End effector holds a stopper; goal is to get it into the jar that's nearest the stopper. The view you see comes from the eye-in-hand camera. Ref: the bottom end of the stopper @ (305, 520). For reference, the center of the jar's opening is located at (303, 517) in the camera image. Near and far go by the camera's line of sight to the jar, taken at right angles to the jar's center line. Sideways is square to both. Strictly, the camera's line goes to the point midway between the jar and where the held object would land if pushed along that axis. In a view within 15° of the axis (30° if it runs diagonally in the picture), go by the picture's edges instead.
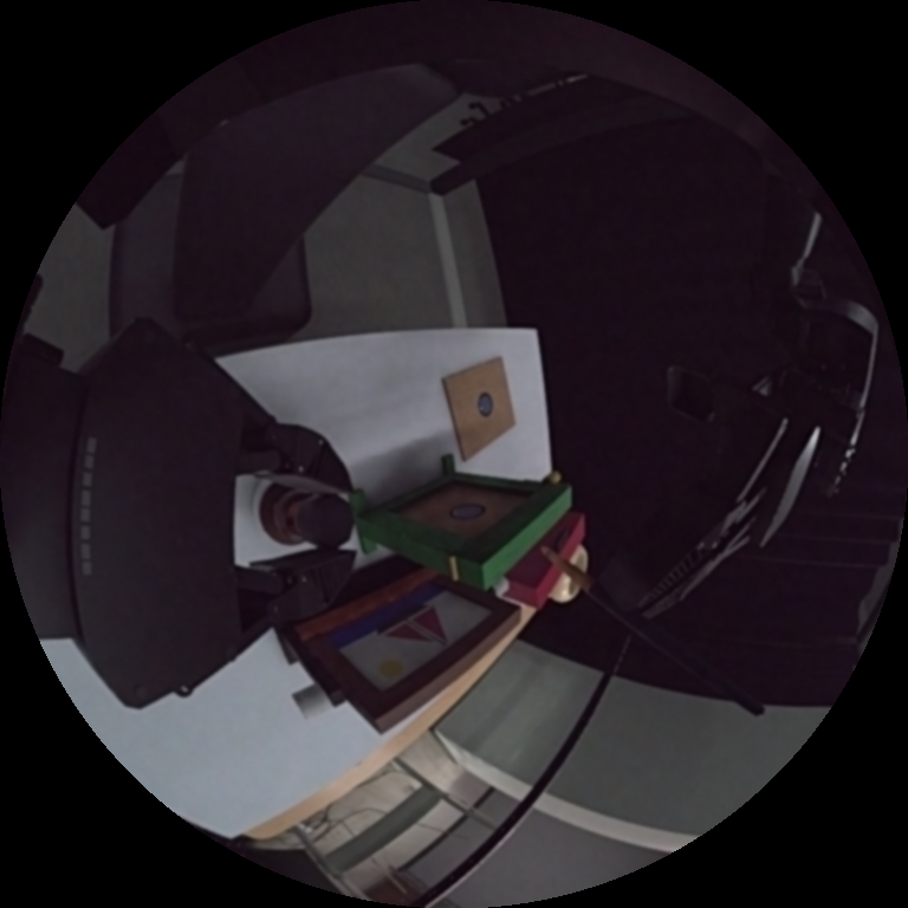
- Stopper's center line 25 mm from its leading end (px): (331, 521)
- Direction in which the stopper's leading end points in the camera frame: [-0.91, 0.13, 0.40]
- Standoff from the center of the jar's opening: 10.4 mm
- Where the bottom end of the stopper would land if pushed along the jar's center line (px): (299, 517)

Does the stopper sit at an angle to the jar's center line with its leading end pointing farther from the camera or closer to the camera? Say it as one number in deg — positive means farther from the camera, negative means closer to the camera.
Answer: -8

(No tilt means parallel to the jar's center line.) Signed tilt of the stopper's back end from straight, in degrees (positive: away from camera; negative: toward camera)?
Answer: +8°

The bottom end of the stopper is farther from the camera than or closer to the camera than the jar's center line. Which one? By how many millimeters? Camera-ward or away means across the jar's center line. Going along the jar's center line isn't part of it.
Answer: Closer, 2.2 mm

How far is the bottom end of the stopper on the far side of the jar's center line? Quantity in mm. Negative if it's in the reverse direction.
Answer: -2.2

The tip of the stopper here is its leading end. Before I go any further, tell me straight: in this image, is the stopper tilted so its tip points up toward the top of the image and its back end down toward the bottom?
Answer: No

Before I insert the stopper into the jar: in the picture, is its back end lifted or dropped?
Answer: Lifted
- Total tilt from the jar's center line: 21°
